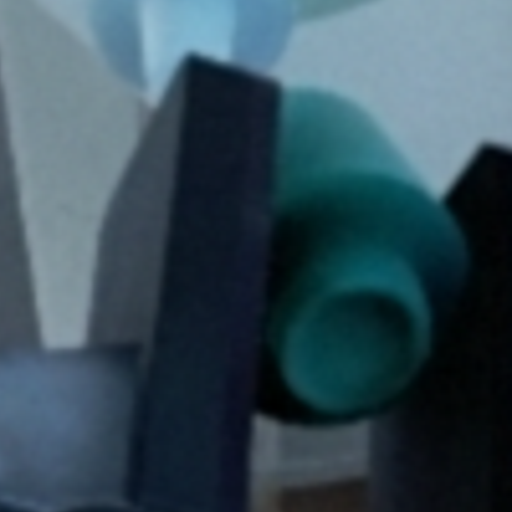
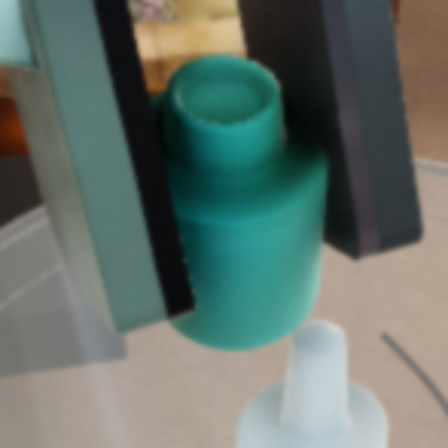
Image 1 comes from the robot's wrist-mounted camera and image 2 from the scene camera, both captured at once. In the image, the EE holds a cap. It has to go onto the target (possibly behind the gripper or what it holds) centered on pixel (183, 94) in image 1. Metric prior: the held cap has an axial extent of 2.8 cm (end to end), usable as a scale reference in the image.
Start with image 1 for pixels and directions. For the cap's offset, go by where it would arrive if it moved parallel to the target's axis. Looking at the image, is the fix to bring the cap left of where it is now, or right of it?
The fix is to bring it left.

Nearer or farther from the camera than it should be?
farther

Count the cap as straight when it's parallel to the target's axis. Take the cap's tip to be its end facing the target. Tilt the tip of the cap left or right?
Right

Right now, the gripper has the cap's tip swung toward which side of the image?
Left

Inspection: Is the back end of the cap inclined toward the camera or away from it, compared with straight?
The back end is inclined 8° toward the camera.

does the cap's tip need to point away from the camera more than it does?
no

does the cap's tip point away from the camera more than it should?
yes
